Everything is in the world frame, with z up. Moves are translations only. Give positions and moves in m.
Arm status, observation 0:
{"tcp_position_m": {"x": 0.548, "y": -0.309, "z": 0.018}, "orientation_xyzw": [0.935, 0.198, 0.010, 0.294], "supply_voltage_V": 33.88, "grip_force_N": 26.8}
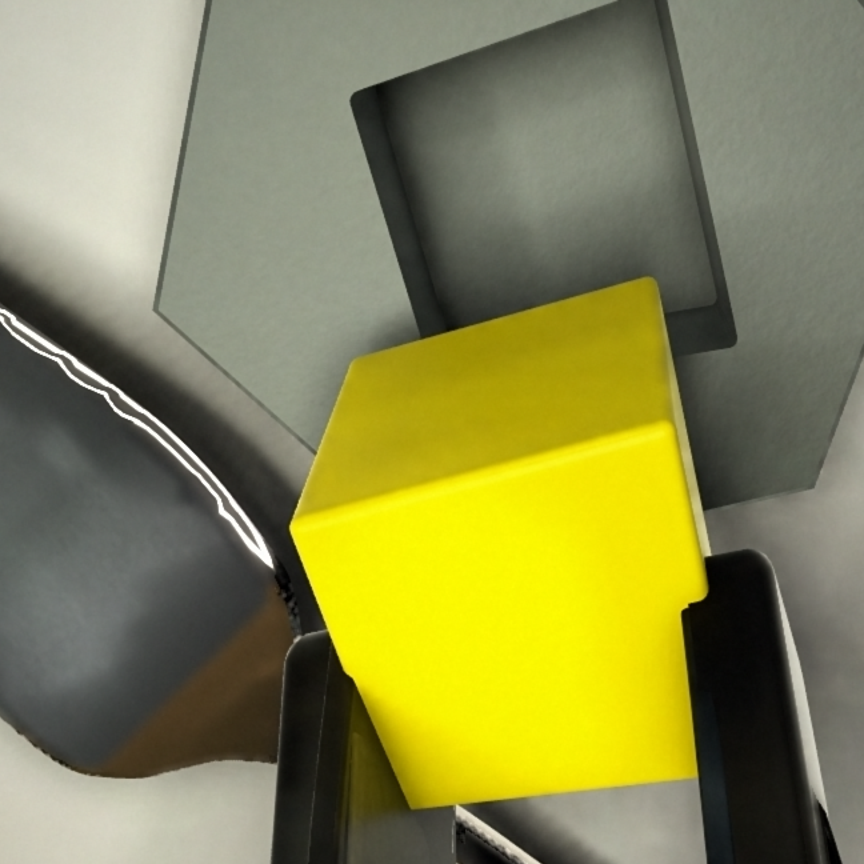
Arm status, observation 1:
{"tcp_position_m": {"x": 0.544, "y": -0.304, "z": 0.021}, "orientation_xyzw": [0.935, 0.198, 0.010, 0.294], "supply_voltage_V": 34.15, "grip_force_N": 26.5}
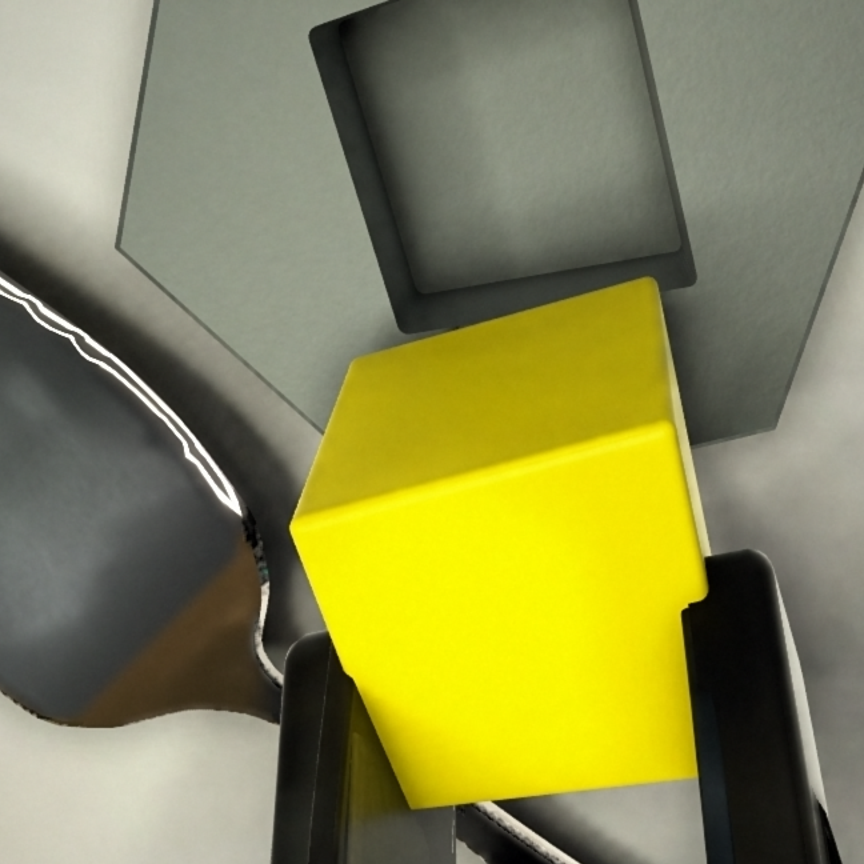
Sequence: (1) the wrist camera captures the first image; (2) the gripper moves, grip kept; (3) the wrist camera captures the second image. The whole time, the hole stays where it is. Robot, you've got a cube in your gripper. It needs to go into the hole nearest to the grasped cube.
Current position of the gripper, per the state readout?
{"x": 0.544, "y": -0.304, "z": 0.021}
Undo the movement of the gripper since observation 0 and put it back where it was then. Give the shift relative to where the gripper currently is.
{"x": 0.004, "y": -0.005, "z": -0.003}
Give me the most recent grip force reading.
26.5 N
